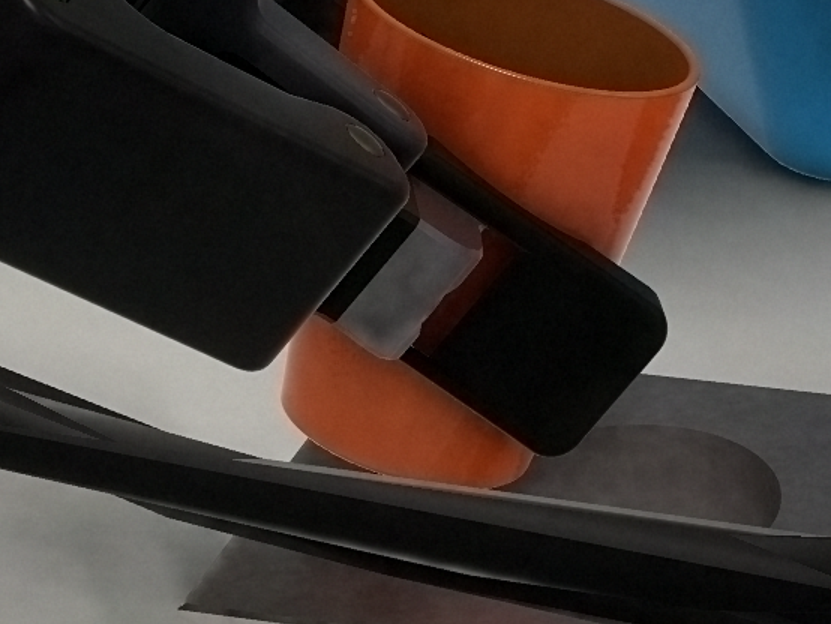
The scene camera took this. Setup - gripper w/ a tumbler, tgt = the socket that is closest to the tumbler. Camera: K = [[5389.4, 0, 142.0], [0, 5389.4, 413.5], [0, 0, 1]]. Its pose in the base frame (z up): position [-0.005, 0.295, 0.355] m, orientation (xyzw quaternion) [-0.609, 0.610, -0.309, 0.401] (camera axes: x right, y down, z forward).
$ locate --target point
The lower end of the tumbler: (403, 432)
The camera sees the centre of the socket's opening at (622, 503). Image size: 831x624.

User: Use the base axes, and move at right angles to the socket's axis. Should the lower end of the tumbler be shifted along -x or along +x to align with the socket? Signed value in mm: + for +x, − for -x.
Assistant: -4.1

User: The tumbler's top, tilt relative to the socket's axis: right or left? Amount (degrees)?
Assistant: right, 21 degrees

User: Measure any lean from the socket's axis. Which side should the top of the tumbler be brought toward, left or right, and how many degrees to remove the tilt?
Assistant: Left, 21°

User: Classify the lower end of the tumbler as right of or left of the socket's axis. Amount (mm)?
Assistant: left, 24.8 mm

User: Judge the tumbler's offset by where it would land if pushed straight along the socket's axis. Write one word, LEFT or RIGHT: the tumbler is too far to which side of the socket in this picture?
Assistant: LEFT

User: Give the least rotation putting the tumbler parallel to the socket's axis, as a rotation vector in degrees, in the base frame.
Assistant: [-20, -8, 0]

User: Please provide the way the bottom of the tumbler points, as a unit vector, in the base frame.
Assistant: [-0.13, 0.35, -0.93]

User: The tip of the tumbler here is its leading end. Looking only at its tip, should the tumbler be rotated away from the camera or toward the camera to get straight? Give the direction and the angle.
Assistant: Away from the camera, 7°

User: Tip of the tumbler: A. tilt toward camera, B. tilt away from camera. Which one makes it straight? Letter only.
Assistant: B

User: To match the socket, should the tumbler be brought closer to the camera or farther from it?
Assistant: Closer

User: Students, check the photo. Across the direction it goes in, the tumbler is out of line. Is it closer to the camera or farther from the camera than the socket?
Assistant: Farther

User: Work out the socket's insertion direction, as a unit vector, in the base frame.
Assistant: [0.00, 0.00, -1.00]

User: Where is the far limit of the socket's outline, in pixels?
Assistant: (613, 425)

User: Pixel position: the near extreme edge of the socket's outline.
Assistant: (633, 585)

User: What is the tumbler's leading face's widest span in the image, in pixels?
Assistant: 260 px

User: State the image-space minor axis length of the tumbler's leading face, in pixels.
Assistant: 96 px

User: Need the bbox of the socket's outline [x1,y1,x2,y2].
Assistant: [465, 424, 781, 586]

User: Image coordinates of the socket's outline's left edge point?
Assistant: (465, 518)

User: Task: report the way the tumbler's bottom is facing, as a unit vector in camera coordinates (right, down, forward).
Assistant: [-0.25, 0.89, 0.38]

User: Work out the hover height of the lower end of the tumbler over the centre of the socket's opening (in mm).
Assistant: 9.2 mm

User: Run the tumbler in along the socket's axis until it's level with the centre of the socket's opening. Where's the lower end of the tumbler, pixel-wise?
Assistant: (410, 499)

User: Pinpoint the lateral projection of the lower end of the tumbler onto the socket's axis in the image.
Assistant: (617, 435)

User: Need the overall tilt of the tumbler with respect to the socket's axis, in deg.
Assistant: 22 degrees
